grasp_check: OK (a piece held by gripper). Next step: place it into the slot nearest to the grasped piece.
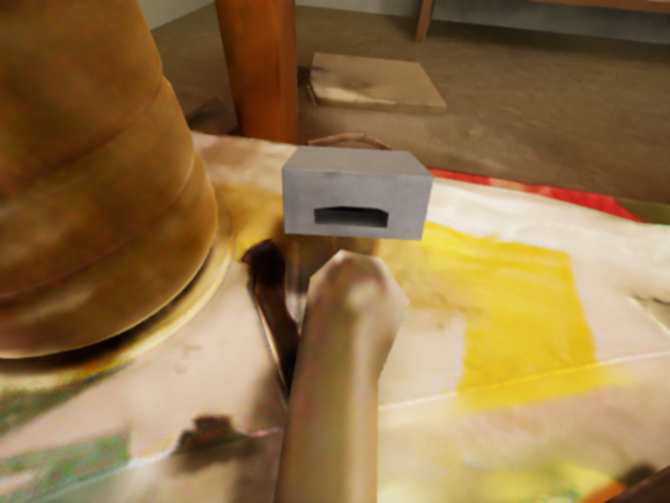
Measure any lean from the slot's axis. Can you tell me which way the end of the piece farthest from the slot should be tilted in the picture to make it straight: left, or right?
Right
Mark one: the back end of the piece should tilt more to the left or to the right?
right
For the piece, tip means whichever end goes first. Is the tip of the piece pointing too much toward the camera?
Yes
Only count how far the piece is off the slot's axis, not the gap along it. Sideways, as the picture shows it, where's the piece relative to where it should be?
Too far right
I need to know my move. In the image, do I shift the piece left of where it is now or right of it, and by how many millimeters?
Left of it, 0.9 mm
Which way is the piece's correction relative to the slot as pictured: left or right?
Left
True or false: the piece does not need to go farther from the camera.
False
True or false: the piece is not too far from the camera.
True
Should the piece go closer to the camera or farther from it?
Farther
